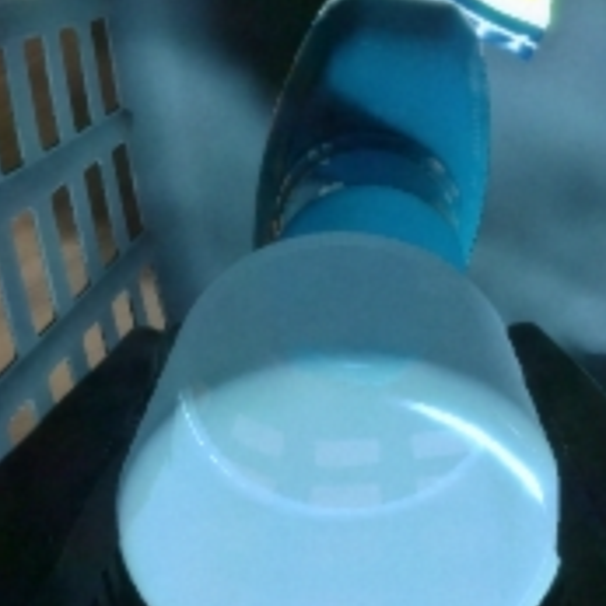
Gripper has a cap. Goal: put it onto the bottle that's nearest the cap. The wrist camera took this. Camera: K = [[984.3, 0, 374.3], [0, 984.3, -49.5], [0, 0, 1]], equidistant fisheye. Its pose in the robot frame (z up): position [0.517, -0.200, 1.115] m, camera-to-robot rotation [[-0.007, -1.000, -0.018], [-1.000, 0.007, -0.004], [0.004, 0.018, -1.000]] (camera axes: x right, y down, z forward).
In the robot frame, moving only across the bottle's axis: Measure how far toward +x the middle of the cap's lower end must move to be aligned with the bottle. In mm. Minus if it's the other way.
-1.9

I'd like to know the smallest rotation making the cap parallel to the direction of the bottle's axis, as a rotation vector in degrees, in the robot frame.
[-1, 2, 0]

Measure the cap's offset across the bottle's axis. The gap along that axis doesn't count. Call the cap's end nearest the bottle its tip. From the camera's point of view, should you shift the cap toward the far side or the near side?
The far side

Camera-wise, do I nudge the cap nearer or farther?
farther

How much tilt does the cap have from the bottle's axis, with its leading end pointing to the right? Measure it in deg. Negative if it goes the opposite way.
-1

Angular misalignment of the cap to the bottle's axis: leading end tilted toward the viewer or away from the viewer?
toward

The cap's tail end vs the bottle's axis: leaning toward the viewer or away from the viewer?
away

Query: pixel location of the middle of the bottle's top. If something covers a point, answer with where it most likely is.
[368, 280]

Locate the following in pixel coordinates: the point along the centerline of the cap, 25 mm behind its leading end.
[340, 539]

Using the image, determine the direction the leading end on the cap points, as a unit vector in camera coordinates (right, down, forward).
[-0.02, -0.05, 1.00]

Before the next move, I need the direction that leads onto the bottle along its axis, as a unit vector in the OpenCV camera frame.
[0.00, -0.02, 1.00]

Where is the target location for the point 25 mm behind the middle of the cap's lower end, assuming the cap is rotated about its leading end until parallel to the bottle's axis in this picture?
[334, 530]

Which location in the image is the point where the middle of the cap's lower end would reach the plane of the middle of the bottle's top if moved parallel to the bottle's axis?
[350, 267]

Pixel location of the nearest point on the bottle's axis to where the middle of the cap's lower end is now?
[367, 403]

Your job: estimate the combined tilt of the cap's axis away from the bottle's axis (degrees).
2°
